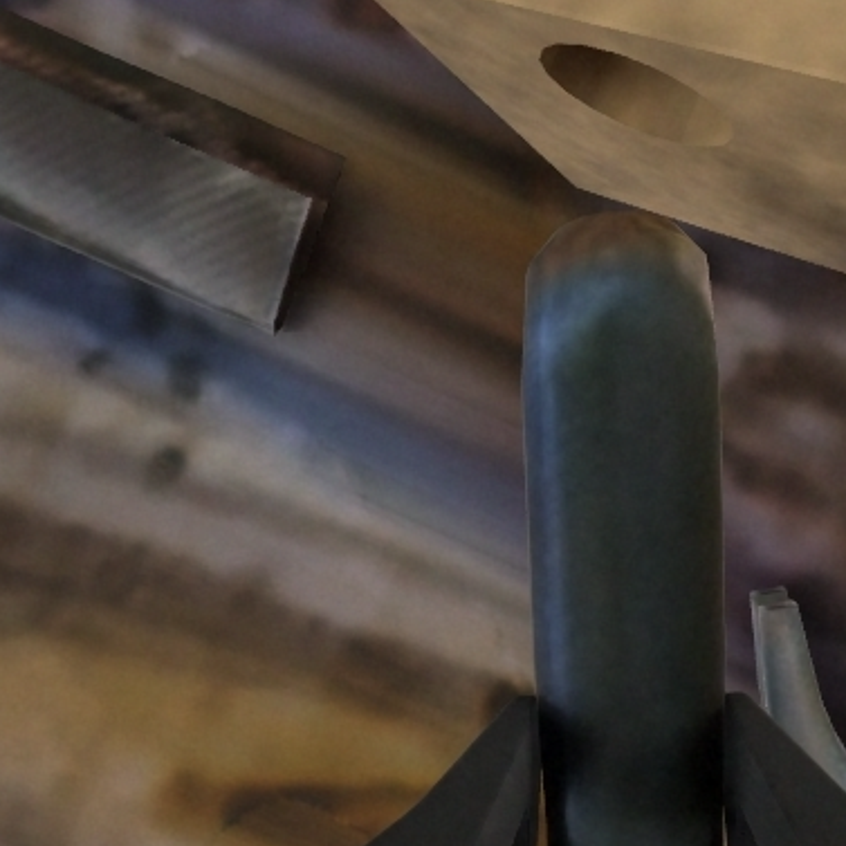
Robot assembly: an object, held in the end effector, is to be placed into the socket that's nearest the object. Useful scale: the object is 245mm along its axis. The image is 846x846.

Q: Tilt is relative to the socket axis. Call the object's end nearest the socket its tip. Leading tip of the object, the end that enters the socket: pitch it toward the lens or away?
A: Toward the lens
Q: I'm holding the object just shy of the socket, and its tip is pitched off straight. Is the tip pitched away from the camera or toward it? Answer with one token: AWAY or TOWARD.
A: AWAY
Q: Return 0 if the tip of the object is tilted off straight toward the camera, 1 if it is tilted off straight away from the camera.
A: 1
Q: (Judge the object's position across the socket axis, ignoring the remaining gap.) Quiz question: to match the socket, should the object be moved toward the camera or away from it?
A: Toward it
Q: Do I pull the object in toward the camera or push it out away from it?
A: Pull it in toward the camera, 3.7 mm.
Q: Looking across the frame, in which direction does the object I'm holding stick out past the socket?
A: To the right.
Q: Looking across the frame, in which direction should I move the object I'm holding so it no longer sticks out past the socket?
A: To the left.
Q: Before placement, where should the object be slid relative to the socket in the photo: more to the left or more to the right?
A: It should be slid more to the left.
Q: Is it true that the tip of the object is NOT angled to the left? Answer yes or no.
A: no
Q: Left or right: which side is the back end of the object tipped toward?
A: Right
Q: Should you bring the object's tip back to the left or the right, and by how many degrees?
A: The right, 22°
